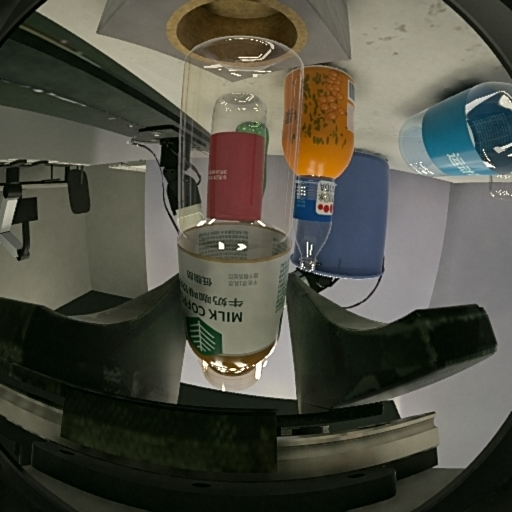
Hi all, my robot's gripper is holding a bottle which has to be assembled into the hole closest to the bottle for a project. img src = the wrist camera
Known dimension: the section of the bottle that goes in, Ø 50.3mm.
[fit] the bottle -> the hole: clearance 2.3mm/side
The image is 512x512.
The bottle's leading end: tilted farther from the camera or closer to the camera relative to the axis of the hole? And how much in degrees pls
9° closer

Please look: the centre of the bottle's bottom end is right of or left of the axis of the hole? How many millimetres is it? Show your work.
Leading end at x=244, y=54, hole at x=236, y=36
Gap along the axis ≈ 12.9 mm
Pushed straight in, it lands at x=246, y=32
Its miss has a component of 9.9 px right
Scale that way ≈ 2.23 px/mm
Offset = 9.9 / 2.23 = 4.4 mm
So: 4.4 mm right

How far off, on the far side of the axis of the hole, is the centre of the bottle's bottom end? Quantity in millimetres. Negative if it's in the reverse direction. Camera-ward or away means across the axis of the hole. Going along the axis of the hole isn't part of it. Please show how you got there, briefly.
Leading end at x=244, y=54, hole at x=236, y=36
Gap along the axis ≈ 12.9 mm
Pushed straight in, it lands at x=246, y=32
Its miss has a component of 4.9 px closer to the camera
Scale that way ≈ 1.15 px/mm
Offset = 4.9 / 1.15 = 4.3 mm
So: -4.3

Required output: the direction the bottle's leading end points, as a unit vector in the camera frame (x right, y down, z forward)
[0.06, -0.92, -0.38]

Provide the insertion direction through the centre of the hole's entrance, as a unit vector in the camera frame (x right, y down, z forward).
[0.06, -0.97, -0.24]

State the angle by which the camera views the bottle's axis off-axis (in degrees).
67

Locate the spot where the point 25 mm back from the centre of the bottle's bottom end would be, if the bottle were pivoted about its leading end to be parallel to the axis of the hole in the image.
x=240, y=104

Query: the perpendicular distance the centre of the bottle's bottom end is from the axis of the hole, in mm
6.2
